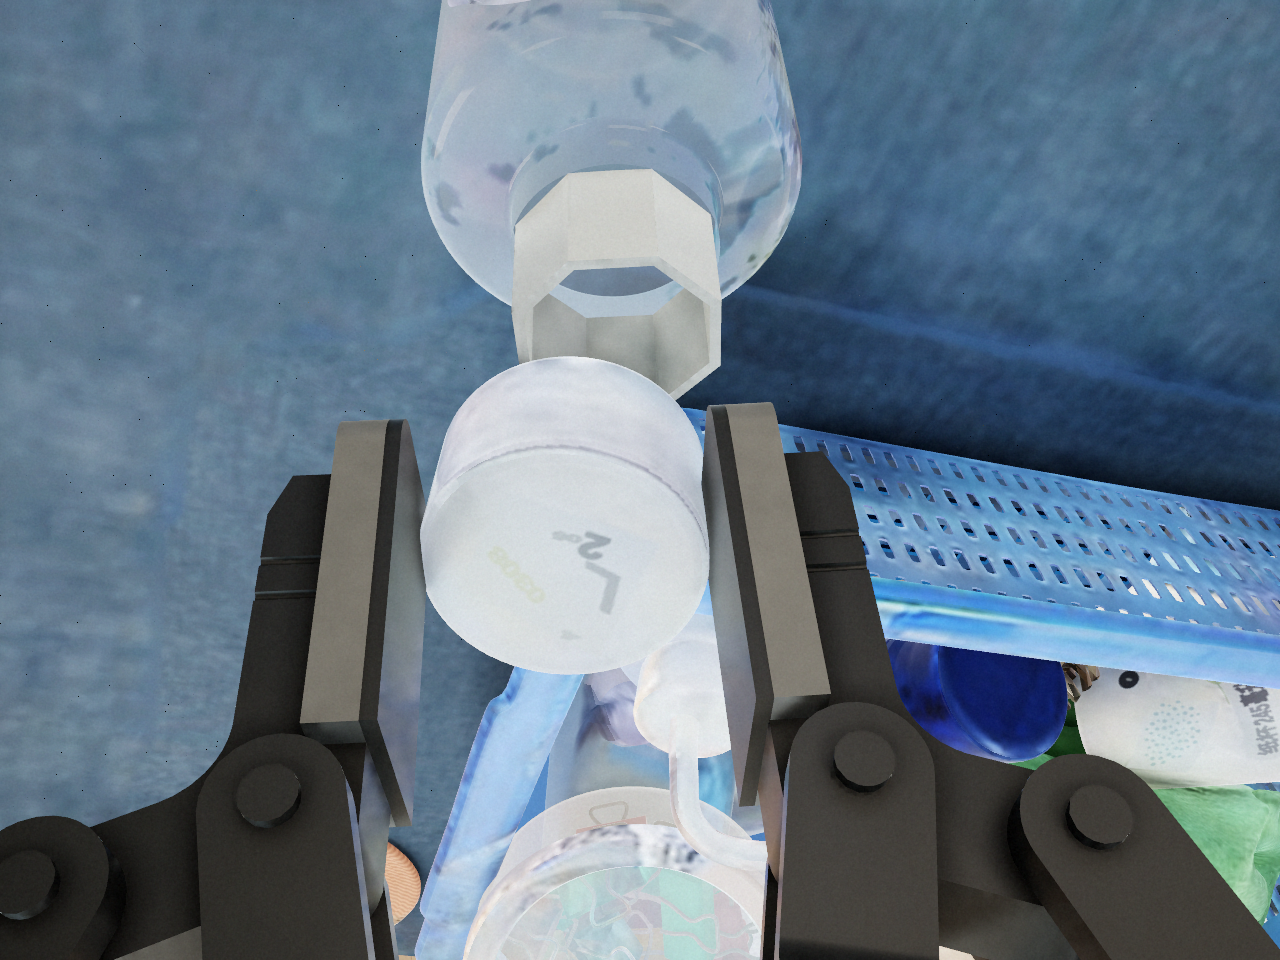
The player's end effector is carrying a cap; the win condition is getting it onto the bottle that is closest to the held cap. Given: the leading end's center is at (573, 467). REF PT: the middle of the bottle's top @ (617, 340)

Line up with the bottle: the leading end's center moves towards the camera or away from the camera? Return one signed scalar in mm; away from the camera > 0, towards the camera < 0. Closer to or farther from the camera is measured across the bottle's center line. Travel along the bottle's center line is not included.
-12
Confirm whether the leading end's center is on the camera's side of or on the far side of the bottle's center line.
far side
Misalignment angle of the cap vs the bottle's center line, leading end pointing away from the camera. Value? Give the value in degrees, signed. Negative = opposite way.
14
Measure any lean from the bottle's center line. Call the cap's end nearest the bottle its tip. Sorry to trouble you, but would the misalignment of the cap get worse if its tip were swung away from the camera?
Yes
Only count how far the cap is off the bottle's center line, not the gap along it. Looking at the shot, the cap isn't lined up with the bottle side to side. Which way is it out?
Left
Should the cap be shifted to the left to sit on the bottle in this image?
No
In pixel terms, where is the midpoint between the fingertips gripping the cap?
(562, 507)
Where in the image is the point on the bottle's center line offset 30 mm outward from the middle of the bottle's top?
(625, 524)
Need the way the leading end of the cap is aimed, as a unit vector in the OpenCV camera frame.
[0.01, -0.56, 0.83]
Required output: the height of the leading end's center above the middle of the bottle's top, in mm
10 mm
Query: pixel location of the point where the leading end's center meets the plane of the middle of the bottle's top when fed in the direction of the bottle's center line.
(573, 410)
